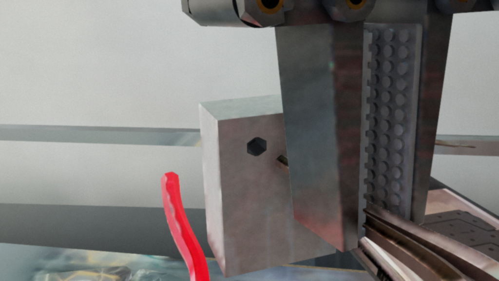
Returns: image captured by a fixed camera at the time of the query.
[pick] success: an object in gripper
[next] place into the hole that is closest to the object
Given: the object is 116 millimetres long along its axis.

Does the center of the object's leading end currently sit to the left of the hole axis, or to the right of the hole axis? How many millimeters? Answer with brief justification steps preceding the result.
Leading end at (281, 161), hole at (256, 146)
Gap along the axis ≈ 1.5 mm
Pushed straight in, it lands at (279, 160)
Its miss has a component of 23.3 px to the right
Scale that way ≈ 2.53 px/mm
Offset = 23.3 / 2.53 = 9.2 mm
Final answer: 9.2 mm right

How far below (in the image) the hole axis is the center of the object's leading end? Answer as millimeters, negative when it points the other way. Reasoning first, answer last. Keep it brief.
Leading end at (281, 161), hole at (256, 146)
Gap along the axis ≈ 1.5 mm
Pushed straight in, it lands at (279, 160)
Its miss has a component of 15.9 px toward the bottom of the picture
Scale that way ≈ 2.55 px/mm
Offset = 15.9 / 2.55 = 6.2 mm
Final answer: +6.2

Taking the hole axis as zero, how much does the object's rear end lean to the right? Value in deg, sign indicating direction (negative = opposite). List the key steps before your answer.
Leading end at (281, 161)
50 mm back along its center line: (370, 218)
If it were straight, that would be at (352, 221)
The difference has a component of 19.5 px to the right
At about 3.22 px/mm, that's 19.5 / 3.22 = 6.1 mm
Its rear end leans asin(6.1 / 50) = 7° that way, so its leading end points to the left
Final answer: +7

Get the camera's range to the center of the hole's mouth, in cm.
16.2 cm

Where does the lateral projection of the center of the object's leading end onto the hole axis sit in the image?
(258, 147)
